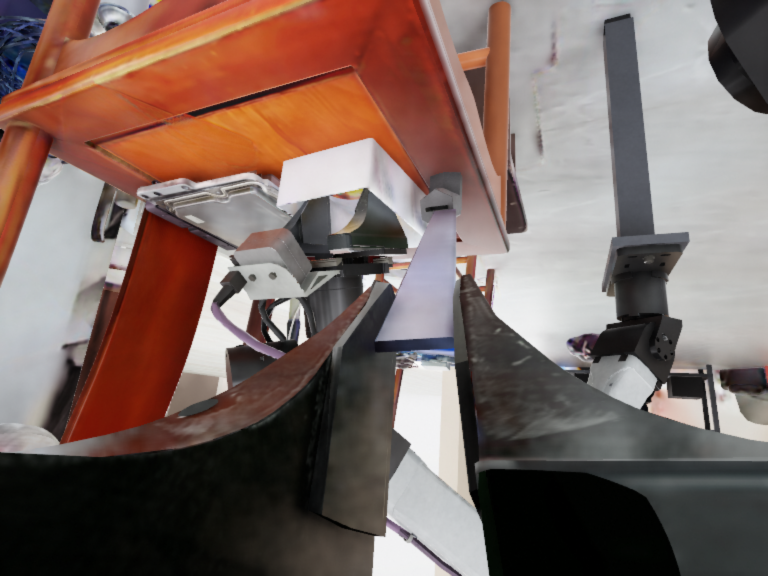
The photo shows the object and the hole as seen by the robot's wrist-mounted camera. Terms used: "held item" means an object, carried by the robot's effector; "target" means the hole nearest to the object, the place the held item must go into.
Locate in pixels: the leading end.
(444, 211)
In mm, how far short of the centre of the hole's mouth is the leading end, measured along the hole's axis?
Can't tell exactly from this far: probably 0 to 36 mm. A closer look would settle it.
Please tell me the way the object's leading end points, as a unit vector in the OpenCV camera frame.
[0.16, -0.28, 0.95]
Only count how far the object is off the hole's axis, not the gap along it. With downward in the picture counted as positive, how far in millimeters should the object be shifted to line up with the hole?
-2.3 mm
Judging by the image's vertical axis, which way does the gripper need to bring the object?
Up
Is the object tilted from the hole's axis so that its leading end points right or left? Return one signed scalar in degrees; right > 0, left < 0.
-12.3
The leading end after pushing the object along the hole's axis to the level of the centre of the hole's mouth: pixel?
(445, 211)
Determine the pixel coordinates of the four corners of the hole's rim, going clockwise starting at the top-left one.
(425, 207), (448, 204), (448, 209), (425, 212)
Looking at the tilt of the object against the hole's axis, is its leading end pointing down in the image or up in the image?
up
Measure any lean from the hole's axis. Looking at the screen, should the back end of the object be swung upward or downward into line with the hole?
upward
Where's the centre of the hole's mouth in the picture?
(436, 208)
